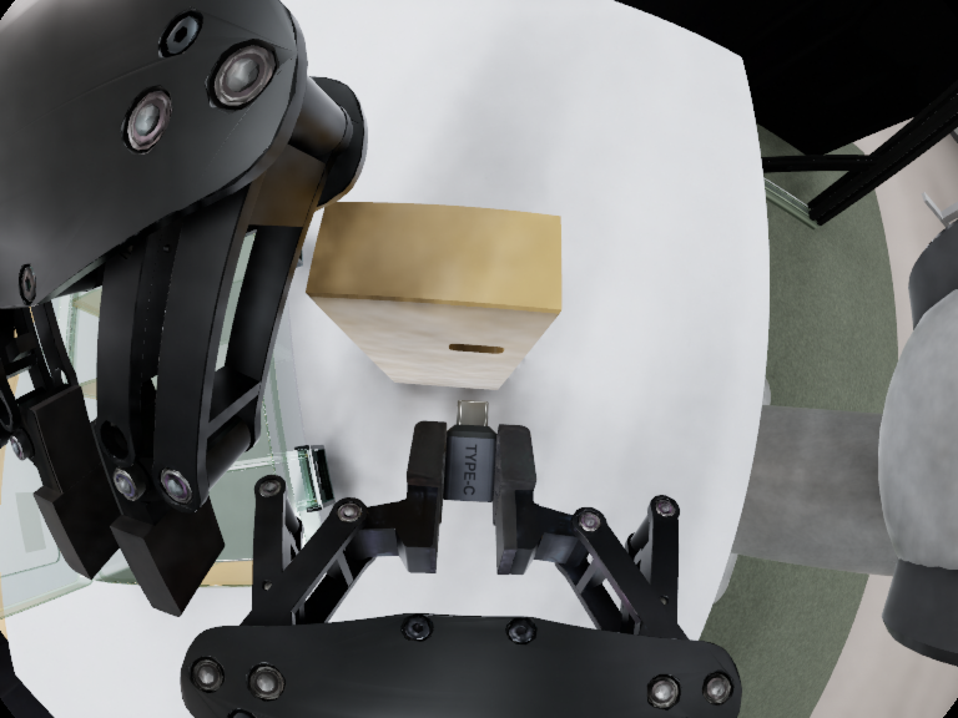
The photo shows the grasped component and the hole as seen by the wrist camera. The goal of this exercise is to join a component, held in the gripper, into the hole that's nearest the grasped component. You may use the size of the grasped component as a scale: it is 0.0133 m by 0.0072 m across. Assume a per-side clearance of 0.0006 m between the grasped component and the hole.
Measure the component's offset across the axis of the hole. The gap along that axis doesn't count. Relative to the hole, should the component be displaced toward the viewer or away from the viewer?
Toward the viewer

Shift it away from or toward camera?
Toward

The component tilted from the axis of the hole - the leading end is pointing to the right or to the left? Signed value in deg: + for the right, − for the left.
-1

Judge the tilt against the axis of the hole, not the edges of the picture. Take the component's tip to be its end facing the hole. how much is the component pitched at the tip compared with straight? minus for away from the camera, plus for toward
-3°

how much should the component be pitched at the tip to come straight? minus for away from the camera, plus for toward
+3°

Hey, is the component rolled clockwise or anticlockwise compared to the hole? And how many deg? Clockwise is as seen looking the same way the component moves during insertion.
0°

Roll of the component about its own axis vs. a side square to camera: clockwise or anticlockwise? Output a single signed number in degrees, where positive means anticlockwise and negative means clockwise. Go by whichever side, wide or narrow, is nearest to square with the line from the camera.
-2

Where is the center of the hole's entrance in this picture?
(476, 348)

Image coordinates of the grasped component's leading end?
(473, 401)

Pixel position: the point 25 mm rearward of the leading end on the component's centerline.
(468, 496)

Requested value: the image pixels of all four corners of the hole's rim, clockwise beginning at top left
(448, 343), (505, 347), (502, 354), (449, 350)

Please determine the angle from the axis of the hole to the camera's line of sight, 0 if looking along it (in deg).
77°

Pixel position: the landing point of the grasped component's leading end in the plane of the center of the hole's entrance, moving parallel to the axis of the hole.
(476, 350)

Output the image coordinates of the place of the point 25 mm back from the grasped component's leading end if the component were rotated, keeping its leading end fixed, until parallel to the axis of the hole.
(467, 496)

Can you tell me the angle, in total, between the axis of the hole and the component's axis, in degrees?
3°
